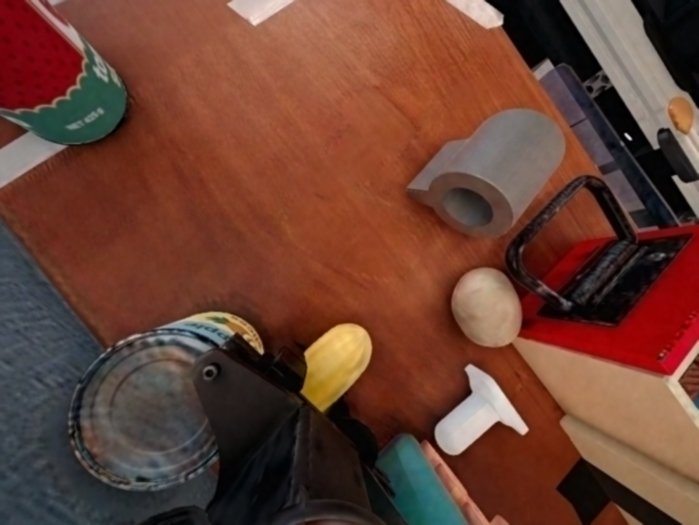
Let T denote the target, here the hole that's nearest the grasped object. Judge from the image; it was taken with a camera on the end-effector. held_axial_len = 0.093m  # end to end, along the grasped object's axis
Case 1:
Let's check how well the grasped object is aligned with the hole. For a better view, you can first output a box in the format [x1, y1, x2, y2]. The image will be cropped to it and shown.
[210, 120, 560, 470]
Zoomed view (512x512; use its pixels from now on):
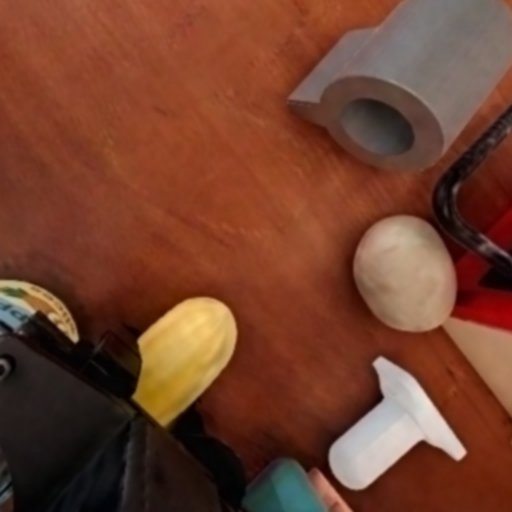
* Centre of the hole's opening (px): (374, 128)
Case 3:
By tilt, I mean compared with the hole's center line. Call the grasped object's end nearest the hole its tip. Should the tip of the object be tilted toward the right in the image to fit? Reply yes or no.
no
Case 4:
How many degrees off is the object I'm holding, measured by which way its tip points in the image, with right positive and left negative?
7°
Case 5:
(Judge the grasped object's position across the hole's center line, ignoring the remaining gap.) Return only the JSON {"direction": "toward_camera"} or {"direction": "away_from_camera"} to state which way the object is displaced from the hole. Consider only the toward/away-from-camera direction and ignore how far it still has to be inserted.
{"direction": "toward_camera"}
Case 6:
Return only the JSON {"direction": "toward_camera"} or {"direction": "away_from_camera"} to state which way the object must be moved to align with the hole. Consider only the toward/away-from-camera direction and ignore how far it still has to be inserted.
{"direction": "away_from_camera"}
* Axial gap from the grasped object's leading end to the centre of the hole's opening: 97 mm
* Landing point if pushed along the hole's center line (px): (377, 125)
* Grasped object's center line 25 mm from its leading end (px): (182, 351)
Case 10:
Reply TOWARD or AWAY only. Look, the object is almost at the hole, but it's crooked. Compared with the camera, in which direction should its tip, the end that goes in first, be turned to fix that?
AWAY
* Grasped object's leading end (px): (226, 309)
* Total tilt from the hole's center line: 22°
